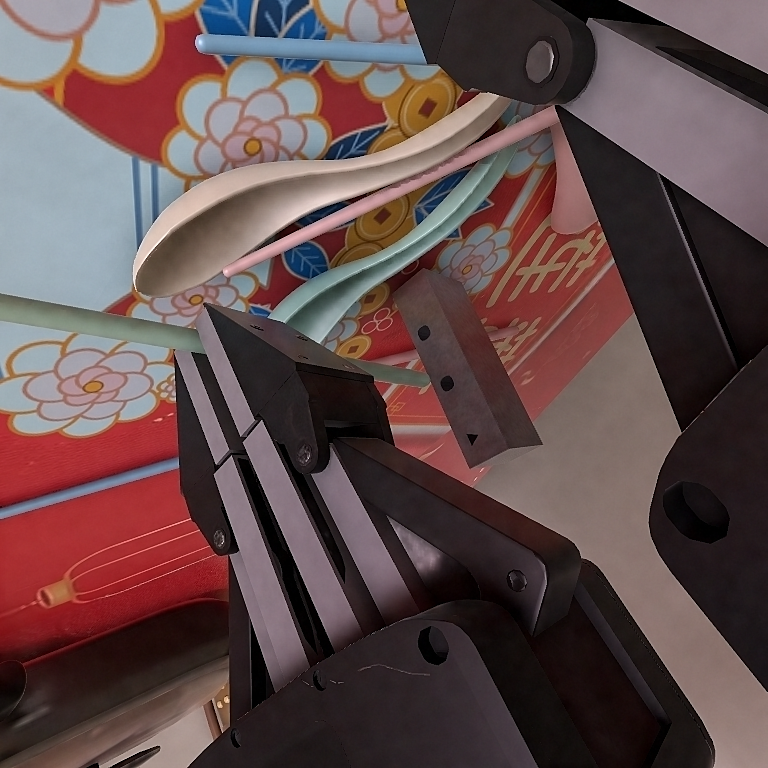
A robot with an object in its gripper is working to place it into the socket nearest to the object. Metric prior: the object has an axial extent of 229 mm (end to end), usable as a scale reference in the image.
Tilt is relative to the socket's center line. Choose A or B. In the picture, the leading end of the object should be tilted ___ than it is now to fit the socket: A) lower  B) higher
B

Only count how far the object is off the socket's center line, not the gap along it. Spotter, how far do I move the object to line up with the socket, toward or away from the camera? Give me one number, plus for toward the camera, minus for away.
-2.8 mm

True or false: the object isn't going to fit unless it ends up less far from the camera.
False

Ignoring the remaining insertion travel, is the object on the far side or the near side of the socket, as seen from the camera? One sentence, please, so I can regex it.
It is on the near side.
